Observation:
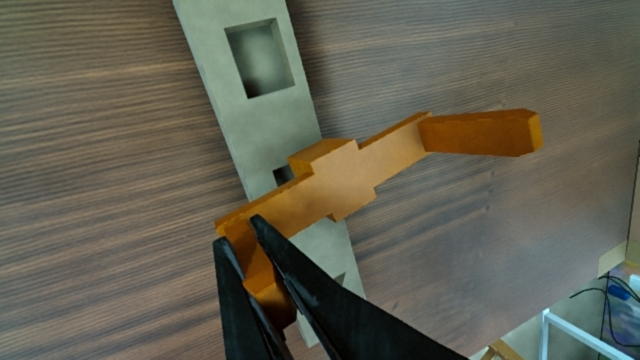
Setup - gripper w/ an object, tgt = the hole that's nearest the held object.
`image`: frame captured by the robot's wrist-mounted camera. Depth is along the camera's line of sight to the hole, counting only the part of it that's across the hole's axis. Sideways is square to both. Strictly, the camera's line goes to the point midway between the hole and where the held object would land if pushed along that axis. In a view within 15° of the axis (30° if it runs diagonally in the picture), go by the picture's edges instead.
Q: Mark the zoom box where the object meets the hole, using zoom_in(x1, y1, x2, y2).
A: zoom_in(260, 50, 510, 300)
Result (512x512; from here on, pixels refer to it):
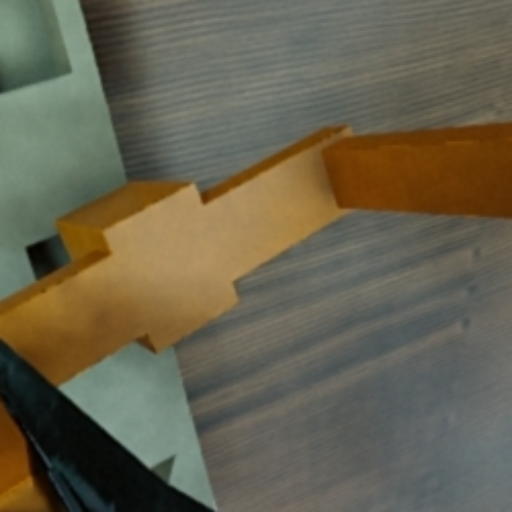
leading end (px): (115, 252)
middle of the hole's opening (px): (87, 284)
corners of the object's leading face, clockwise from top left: (53, 220), (131, 180), (172, 280), (100, 322)
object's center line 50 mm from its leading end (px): (230, 284)
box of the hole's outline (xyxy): [24, 213, 142, 354]
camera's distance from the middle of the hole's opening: 14.8 cm
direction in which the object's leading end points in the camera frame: [-0.40, -0.13, 0.91]
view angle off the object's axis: 24 degrees
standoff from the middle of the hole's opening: 1.9 mm
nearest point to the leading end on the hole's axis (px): (89, 286)
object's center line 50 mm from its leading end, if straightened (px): (226, 306)
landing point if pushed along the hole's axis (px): (112, 250)
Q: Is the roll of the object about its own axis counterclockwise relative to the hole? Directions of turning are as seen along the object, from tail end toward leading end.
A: yes
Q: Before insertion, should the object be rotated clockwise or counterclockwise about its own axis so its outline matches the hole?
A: clockwise
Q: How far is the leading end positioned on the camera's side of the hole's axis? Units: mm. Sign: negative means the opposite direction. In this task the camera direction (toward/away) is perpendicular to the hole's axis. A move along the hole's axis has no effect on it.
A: -1.3
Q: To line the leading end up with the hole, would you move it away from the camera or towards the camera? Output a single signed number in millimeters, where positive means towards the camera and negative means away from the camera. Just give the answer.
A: 1.3
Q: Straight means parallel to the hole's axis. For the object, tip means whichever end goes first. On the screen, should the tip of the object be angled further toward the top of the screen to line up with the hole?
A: Yes
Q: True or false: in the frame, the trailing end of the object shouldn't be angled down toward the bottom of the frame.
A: False
